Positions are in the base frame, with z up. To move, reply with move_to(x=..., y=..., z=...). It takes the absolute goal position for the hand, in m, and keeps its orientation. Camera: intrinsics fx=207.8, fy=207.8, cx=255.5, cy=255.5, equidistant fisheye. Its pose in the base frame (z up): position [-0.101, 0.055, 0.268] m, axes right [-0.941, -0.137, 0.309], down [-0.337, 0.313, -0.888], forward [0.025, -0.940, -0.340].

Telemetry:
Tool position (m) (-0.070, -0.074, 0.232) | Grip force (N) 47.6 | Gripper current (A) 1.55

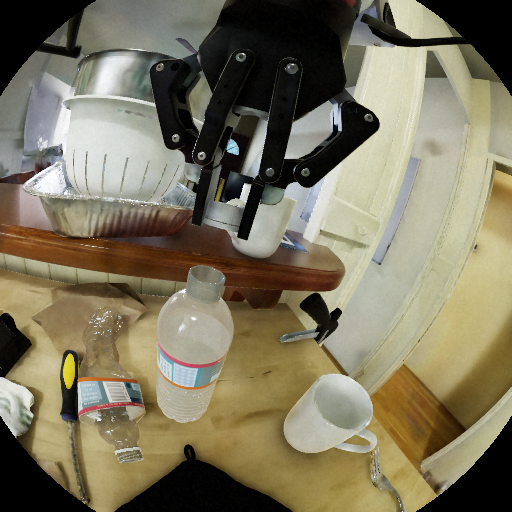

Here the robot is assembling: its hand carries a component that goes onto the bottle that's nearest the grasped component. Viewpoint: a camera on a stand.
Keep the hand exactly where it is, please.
move_to(x=-0.070, y=-0.074, z=0.232)
